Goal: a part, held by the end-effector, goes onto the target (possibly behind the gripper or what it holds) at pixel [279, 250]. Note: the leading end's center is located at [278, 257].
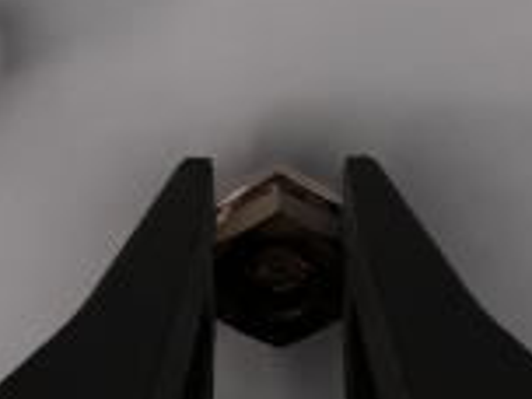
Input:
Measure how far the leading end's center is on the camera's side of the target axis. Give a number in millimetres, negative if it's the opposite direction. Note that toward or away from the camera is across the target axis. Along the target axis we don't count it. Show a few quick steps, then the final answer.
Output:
Leading end at [278, 257], target at [279, 250]
Gap along the axis ≈ 1.3 mm
Pushed straight on, it lands at [278, 253]
Its miss has a component of 3.5 px away from the camera
Scale that way ≈ 8.14 px/mm
Offset = 3.5 / 8.14 = 0.4 mm
Answer: -0.4
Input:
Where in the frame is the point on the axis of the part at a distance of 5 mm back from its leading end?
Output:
[278, 275]
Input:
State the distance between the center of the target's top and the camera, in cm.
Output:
12.0 cm
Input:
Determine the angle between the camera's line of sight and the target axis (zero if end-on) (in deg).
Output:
17 degrees
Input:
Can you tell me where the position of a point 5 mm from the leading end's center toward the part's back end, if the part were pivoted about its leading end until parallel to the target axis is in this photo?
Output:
[279, 270]
